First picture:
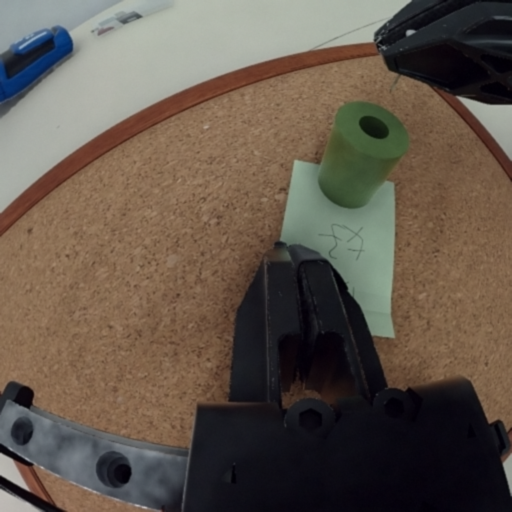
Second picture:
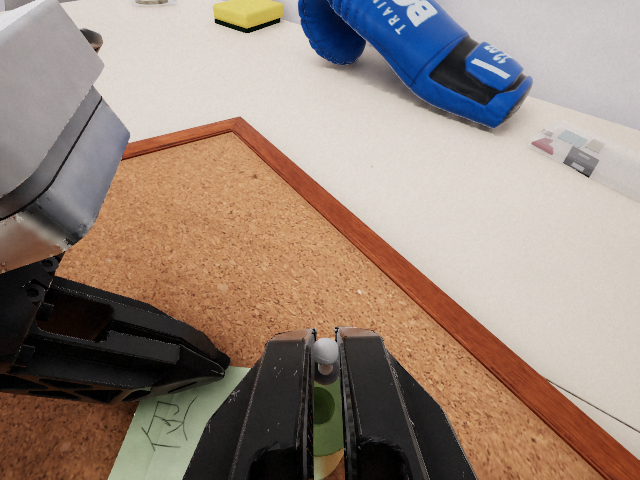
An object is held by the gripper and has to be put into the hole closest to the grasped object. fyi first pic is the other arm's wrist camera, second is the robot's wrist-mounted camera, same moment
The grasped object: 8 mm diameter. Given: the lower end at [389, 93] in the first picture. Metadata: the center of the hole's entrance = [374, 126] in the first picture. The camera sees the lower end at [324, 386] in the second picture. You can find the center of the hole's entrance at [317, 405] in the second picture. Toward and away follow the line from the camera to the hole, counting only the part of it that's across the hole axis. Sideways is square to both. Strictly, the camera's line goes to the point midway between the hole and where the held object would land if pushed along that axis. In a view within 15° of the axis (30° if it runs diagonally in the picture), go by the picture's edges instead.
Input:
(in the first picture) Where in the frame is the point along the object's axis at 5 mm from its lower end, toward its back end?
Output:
[395, 82]

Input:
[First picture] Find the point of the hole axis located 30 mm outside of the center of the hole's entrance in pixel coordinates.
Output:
[404, 59]

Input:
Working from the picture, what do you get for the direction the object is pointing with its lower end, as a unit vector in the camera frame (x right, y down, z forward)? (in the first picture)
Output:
[0.02, 0.19, 0.98]

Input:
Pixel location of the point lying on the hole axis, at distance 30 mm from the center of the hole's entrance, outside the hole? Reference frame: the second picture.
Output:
[327, 364]

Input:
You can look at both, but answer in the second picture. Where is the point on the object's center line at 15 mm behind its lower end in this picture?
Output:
[325, 364]

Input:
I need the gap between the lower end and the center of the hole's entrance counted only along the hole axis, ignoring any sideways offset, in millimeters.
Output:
15.9

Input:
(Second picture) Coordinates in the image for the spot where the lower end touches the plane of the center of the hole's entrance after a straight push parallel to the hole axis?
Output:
[319, 405]

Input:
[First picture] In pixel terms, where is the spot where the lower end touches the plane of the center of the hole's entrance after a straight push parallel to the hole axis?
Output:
[374, 125]

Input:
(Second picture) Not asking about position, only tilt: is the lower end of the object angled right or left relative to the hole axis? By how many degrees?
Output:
5 deg right

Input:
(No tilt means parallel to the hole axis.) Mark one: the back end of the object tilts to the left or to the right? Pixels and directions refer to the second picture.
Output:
left
